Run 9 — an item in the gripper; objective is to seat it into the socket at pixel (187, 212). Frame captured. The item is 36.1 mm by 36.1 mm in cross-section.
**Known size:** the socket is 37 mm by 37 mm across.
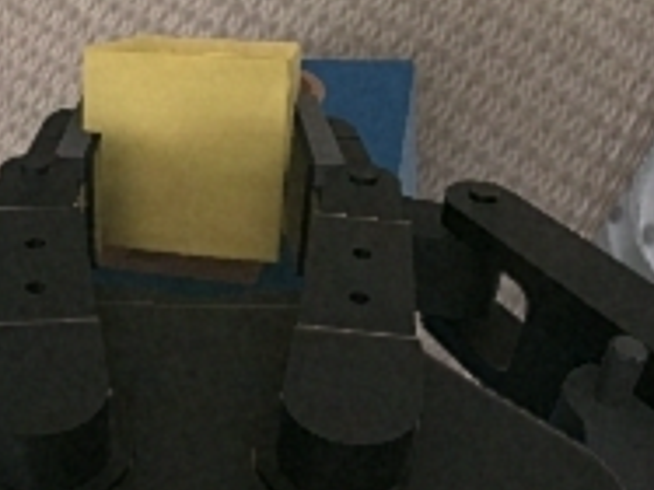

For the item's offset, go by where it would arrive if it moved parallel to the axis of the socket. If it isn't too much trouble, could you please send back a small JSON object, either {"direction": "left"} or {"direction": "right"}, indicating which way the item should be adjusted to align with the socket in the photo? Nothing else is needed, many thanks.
{"direction": "left"}
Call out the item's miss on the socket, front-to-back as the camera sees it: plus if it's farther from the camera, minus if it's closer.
-21.7 mm
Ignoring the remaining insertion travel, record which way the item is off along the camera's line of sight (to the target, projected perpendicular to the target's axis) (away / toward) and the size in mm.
Toward, 21.7 mm
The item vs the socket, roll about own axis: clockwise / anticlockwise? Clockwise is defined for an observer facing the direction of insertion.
Anticlockwise
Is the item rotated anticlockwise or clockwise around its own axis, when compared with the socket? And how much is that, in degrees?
Anticlockwise, 9°
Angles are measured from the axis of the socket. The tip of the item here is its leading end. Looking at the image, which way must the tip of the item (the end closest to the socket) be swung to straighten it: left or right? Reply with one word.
right
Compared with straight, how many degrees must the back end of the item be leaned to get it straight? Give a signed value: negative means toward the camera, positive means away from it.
-18°
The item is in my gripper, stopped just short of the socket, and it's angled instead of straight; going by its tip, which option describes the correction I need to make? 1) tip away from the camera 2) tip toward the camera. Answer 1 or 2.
1
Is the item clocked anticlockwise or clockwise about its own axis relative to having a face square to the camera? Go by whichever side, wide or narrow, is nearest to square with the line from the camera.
Clockwise
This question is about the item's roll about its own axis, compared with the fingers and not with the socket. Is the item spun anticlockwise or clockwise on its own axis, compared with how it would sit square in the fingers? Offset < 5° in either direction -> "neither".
Clockwise
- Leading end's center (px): [196, 224]
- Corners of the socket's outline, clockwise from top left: [144, 165], [282, 173], [242, 271], [83, 253]
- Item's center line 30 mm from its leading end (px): [201, 76]
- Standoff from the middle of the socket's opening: 12.0 mm
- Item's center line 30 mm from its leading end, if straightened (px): [173, 92]
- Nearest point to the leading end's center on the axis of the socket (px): [179, 169]
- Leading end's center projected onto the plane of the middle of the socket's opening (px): [204, 269]
